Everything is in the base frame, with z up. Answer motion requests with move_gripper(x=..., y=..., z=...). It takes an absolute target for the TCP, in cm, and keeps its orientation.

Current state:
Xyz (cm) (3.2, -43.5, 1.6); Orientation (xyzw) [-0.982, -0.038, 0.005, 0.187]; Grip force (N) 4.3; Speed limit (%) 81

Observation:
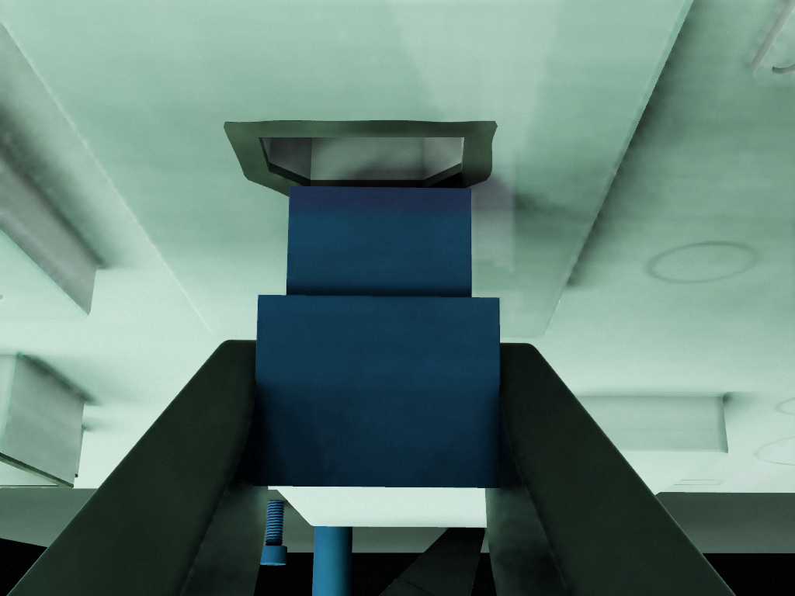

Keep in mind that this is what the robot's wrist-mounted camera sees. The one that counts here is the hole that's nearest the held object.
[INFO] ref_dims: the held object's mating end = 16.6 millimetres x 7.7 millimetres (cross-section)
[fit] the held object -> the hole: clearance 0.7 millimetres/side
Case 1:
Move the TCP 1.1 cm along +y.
move_gripper(x=3.2, y=-42.4, z=1.6)
